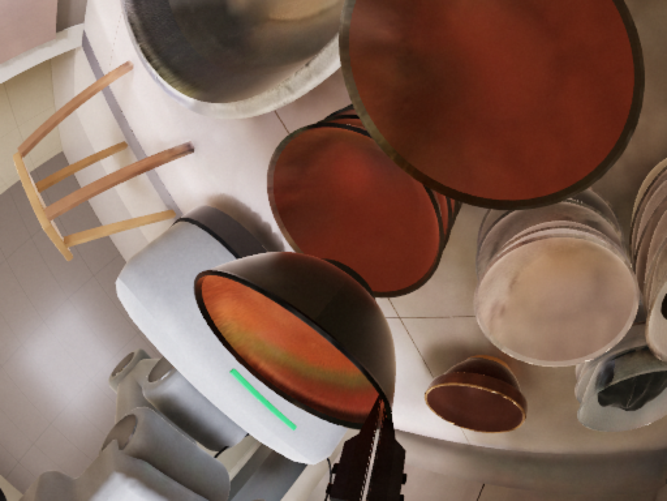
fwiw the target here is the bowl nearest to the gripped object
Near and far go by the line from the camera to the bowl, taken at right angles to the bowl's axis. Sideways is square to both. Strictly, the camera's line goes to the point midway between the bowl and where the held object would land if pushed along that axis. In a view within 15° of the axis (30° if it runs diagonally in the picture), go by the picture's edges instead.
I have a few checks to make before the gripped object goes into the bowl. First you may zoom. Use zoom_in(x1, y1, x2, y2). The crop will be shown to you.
zoom_in(170, 30, 560, 420)
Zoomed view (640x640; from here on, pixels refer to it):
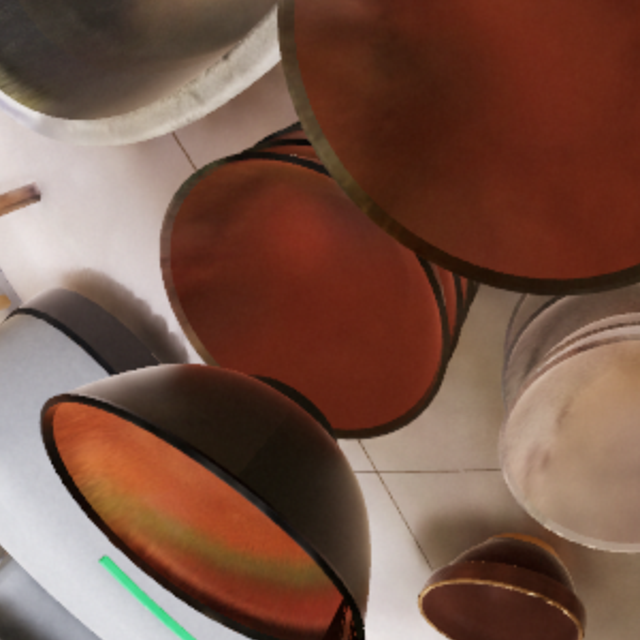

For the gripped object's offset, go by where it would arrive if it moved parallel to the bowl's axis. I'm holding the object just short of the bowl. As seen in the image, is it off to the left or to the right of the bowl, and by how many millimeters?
To the right, 25.4 mm

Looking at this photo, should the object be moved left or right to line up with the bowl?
It should be moved left.

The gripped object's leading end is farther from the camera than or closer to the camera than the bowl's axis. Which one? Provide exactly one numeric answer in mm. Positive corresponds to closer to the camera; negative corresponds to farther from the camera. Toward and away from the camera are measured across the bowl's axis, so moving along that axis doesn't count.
-23.5
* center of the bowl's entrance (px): [284, 317]
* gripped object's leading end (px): [279, 428]
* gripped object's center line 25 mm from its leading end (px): [243, 475]
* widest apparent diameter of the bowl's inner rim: 318 px
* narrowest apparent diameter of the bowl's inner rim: 226 px
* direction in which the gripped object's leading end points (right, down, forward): [0.52, -0.57, 0.64]
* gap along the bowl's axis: 22.8 mm
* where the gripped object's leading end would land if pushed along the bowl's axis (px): [308, 390]
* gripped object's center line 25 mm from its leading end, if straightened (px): [242, 475]
